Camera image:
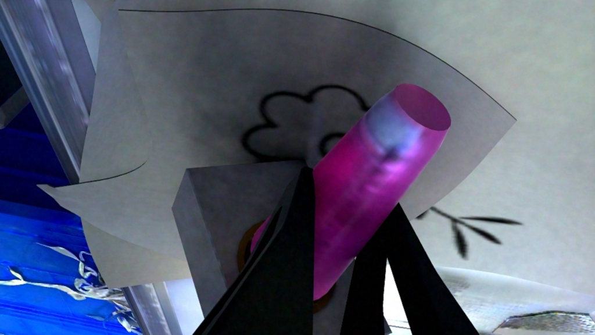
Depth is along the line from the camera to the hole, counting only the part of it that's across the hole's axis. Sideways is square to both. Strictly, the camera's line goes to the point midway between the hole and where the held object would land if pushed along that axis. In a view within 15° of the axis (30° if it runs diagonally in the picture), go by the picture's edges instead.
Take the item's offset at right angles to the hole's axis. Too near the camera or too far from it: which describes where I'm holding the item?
Too near the camera.
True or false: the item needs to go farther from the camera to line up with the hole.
True
